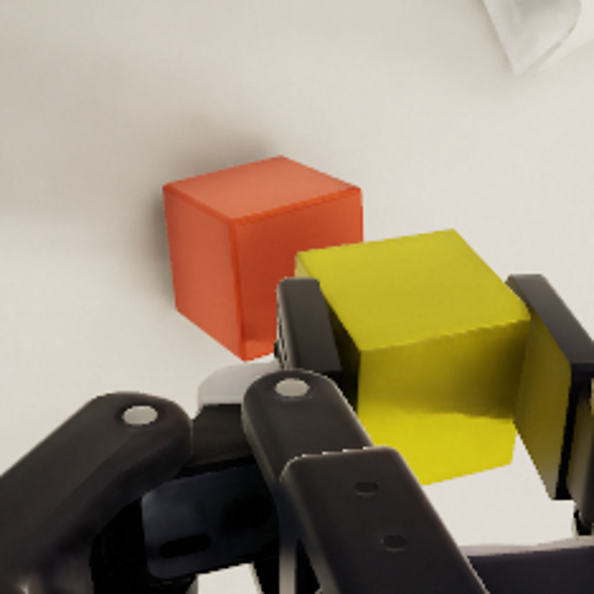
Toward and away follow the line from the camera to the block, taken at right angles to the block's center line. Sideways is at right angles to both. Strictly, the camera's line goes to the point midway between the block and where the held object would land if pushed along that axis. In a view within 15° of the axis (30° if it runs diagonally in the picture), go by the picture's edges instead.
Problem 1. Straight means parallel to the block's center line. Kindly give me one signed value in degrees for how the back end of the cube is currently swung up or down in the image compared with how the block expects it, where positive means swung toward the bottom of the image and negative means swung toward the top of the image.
+16.3°
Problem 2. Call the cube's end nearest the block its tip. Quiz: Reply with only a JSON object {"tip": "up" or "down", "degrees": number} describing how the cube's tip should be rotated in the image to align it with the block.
{"tip": "down", "degrees": 16.3}
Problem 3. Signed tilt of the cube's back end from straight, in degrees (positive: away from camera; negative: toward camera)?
-6.5°
